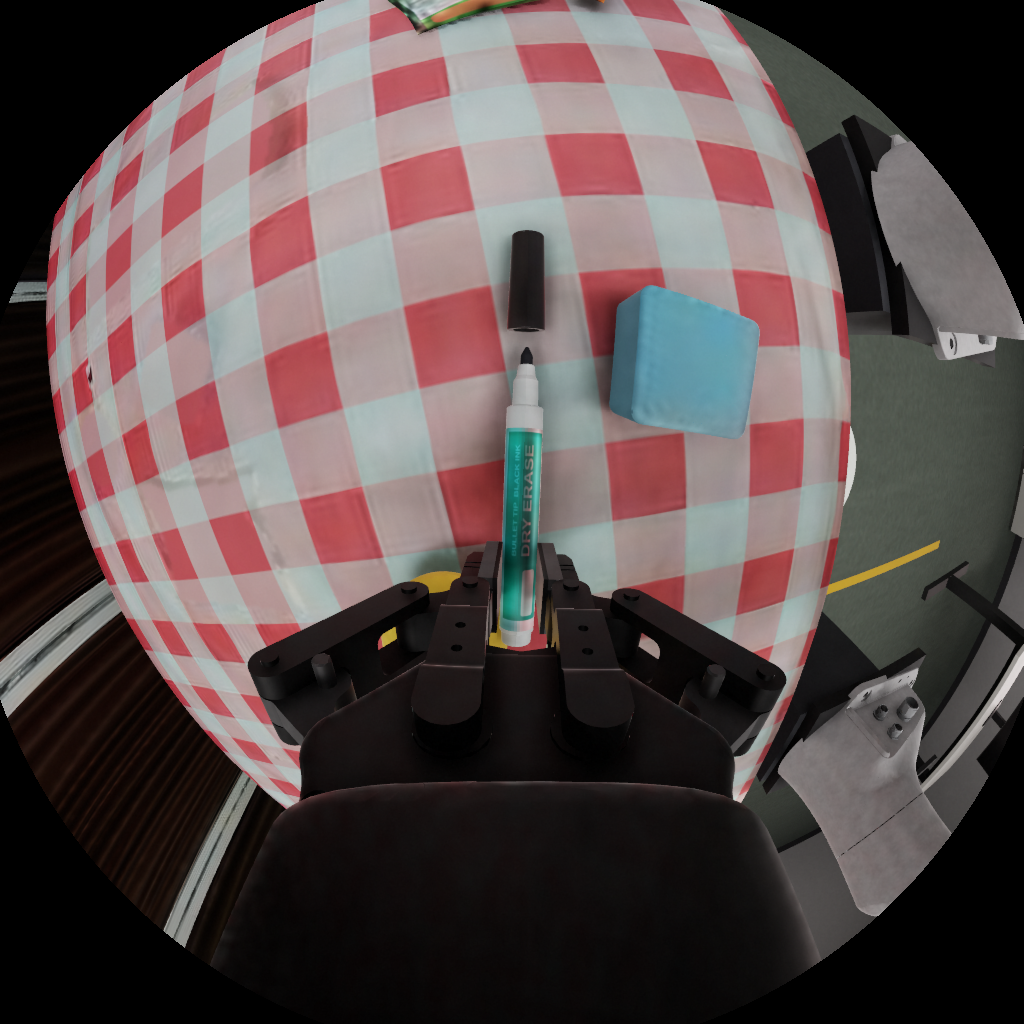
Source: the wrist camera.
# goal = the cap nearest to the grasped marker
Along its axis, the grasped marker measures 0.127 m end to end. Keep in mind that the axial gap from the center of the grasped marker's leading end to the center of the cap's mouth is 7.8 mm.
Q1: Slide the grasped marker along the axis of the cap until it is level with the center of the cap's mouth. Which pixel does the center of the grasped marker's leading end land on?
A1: (527, 329)

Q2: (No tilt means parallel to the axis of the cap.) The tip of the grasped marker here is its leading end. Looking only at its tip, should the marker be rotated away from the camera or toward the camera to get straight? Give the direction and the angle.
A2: Toward the camera, 14°

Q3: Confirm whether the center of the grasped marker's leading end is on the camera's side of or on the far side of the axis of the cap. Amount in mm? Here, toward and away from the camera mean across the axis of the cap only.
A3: Can't tell exactly from this view: probably between 8 mm to the camera's side and 7 mm to the far side. I'd look again from closer, or from another side.

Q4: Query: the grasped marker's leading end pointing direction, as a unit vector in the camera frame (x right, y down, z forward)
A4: [0.04, -0.99, -0.11]

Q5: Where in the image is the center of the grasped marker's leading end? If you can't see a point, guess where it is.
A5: (527, 347)
